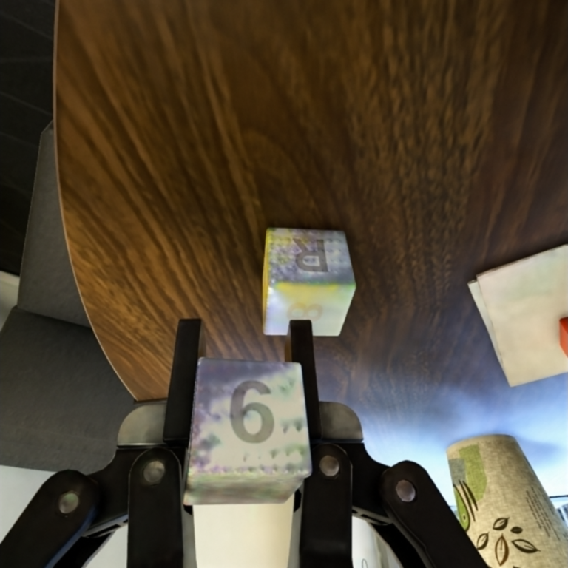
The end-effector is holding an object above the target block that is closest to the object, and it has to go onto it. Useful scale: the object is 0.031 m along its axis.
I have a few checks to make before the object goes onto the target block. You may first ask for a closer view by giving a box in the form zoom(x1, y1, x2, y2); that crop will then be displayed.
zoom(90, 238, 420, 568)
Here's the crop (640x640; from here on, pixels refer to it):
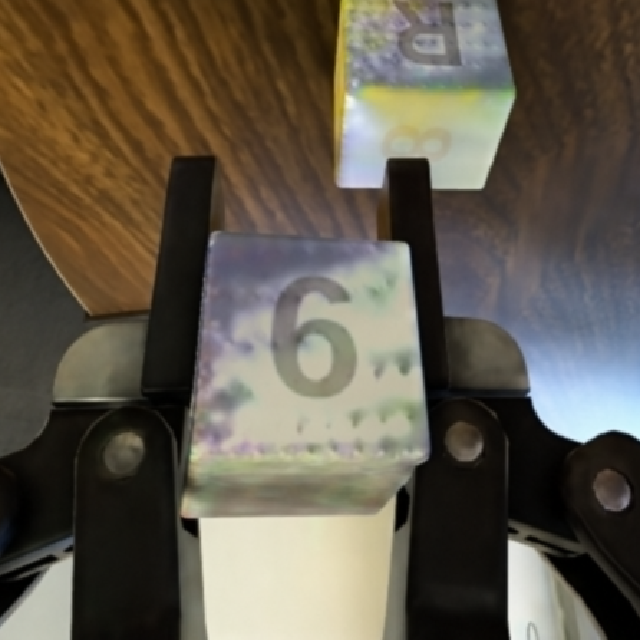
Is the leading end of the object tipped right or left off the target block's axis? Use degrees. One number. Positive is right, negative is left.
-0.8
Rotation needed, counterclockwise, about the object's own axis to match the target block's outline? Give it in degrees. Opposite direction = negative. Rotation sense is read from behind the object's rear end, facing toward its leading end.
7.7
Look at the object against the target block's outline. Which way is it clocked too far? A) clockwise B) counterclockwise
A
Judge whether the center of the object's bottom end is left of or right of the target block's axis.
left
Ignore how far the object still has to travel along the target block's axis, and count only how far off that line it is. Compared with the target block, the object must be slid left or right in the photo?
Right
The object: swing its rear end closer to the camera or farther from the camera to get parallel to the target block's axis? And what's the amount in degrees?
closer, 0.2°
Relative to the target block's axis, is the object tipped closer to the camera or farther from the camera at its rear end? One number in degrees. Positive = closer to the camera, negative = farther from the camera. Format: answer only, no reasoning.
-0.2
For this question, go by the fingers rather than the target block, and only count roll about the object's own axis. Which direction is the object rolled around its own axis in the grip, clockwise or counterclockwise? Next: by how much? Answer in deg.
clockwise, 8.7°
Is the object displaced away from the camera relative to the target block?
Yes
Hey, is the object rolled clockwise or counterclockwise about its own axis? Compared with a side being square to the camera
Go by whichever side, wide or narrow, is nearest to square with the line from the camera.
clockwise
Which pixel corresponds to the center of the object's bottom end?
[297, 281]
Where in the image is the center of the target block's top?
[420, 145]
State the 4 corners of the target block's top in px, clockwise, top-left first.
[344, 89], [518, 94], [484, 192], [334, 190]
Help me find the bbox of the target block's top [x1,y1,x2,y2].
[334, 89, 518, 192]
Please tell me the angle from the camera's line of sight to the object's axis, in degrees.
62.6°
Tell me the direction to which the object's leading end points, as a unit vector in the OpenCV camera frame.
[-0.06, -0.75, 0.66]
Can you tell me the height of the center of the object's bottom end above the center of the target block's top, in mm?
25 mm
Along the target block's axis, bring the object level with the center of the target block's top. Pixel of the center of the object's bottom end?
[300, 153]
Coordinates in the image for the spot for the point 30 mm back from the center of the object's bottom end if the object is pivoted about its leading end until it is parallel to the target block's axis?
[293, 486]
